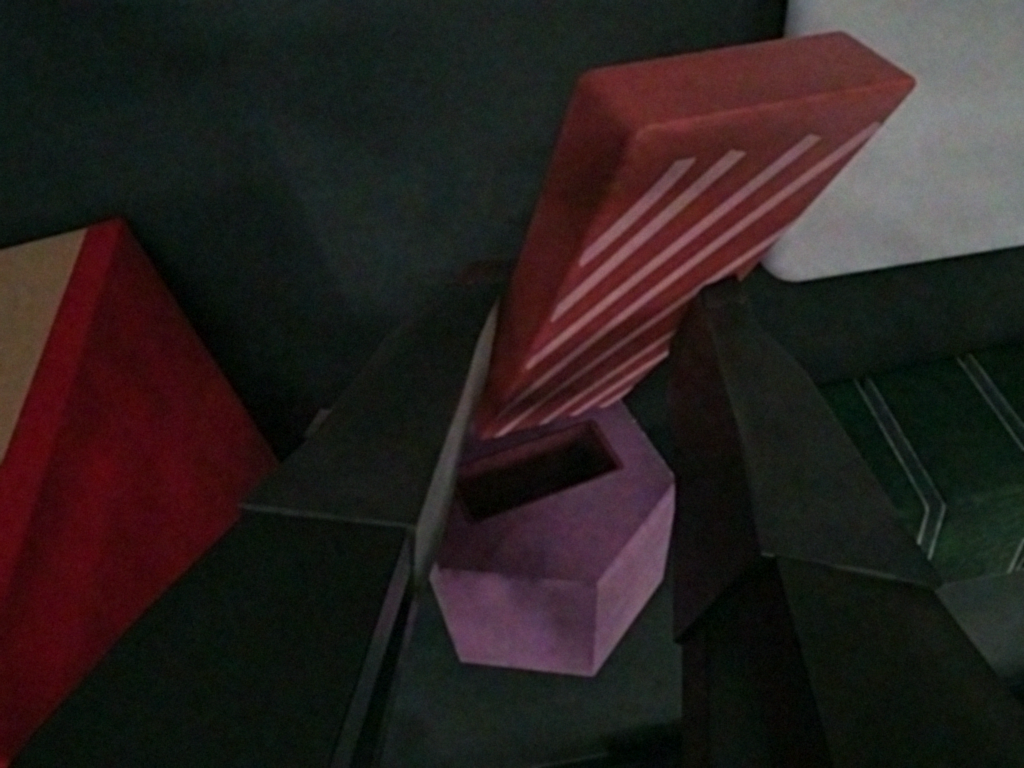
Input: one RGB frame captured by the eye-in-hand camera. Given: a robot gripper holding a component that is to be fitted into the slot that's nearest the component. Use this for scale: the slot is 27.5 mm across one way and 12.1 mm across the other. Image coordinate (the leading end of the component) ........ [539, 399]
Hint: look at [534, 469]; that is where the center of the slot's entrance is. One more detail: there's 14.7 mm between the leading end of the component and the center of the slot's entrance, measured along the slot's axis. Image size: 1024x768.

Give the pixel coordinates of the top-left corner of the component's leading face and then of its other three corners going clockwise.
[462, 393], [596, 358], [614, 404], [478, 442]
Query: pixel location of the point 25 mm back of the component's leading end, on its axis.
[576, 343]
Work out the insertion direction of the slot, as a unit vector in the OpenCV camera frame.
[0.05, 0.70, 0.72]
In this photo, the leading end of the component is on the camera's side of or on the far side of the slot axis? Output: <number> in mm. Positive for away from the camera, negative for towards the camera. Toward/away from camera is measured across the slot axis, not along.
+3
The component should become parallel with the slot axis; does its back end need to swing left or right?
Left
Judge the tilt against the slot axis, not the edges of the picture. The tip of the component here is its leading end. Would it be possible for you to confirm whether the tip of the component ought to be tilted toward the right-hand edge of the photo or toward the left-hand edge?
It ought to be tilted toward the right-hand edge.
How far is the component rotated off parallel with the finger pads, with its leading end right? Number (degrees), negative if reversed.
-8
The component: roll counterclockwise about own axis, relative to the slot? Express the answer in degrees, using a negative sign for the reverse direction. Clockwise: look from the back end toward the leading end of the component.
-2
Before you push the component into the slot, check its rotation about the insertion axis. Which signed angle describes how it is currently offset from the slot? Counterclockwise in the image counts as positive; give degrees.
-2°
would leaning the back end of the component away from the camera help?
yes
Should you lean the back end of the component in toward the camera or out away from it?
away
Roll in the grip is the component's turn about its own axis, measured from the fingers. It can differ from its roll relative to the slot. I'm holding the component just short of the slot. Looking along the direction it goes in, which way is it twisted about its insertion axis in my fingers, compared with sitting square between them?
Counterclockwise
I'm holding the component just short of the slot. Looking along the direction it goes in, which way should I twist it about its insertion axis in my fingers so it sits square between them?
Clockwise
